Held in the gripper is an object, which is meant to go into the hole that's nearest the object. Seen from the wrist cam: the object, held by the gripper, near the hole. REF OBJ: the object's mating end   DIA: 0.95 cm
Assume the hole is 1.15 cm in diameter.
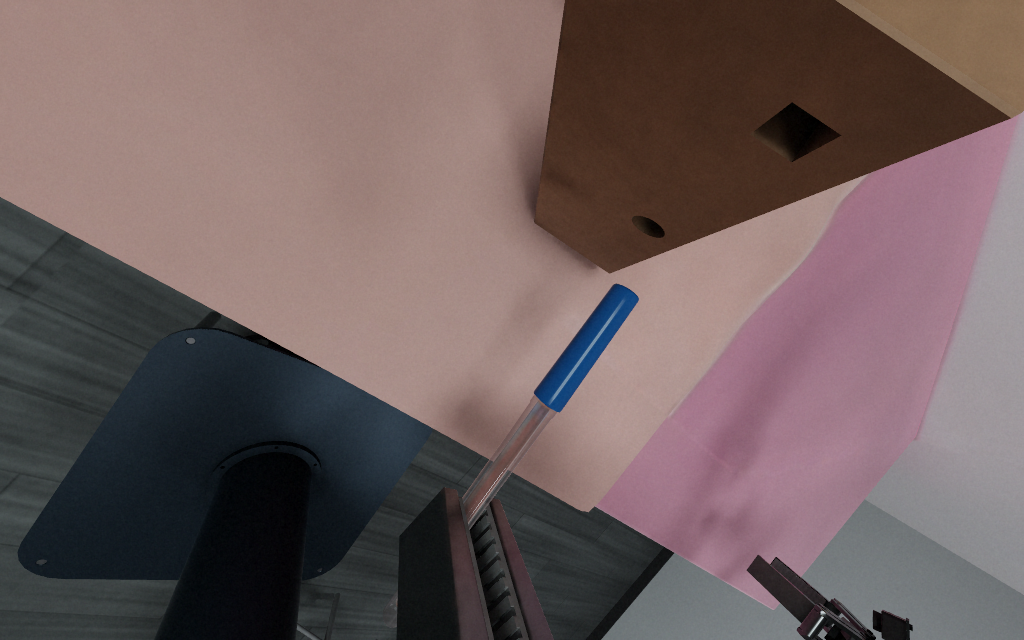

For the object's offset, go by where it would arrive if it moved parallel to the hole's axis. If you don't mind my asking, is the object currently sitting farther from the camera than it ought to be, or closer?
closer
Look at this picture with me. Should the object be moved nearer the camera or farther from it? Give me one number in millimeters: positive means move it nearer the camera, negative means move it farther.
-7.7 mm
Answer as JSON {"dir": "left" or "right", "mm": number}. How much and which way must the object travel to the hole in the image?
{"dir": "left", "mm": 5.8}
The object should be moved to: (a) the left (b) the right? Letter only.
a
